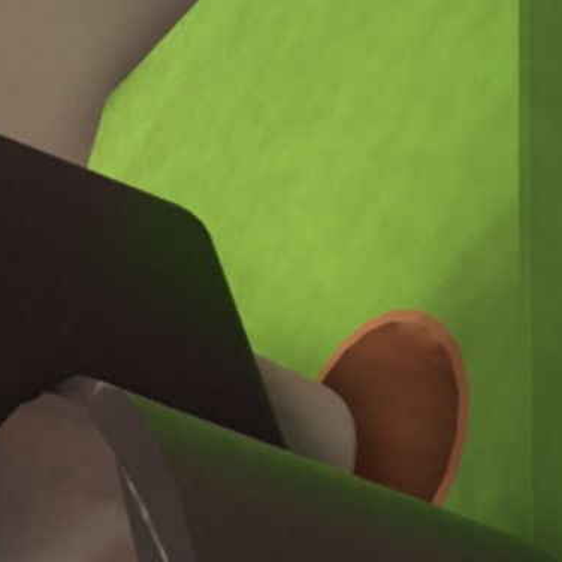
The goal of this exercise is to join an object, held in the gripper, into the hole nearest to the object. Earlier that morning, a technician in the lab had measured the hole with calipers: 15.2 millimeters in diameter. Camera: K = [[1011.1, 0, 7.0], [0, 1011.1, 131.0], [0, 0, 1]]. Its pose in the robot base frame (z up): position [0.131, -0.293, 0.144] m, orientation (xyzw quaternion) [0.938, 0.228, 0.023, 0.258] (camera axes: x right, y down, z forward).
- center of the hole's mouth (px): (369, 437)
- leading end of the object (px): (306, 467)
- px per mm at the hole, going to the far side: 9.7
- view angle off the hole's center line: 57 deg
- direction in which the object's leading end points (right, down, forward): [0.88, 0.44, 0.20]
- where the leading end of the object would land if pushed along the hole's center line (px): (346, 484)
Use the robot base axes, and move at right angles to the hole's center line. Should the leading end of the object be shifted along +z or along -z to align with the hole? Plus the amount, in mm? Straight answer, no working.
-z, 2 mm
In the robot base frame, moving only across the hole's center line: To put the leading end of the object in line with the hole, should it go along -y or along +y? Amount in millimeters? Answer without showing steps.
+y, 3 mm
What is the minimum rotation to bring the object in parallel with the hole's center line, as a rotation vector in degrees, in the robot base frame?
[0, -1, 2]
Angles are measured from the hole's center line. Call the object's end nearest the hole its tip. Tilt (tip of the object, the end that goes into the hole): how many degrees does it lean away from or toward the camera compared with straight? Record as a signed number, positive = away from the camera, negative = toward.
2°
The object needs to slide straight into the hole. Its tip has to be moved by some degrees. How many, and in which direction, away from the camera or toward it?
2 degrees, toward the camera.
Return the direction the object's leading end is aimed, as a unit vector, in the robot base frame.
[1.00, -0.04, -0.02]
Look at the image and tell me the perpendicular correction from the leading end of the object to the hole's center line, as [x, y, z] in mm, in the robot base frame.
[0.0, 2.9, -1.5]
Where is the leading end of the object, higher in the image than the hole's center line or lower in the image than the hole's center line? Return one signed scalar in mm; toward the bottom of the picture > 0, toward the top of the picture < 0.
3
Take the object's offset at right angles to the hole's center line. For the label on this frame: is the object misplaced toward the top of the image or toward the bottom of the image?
Bottom
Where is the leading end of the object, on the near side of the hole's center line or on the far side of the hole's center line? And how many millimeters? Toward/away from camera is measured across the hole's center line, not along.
far side, 1 mm
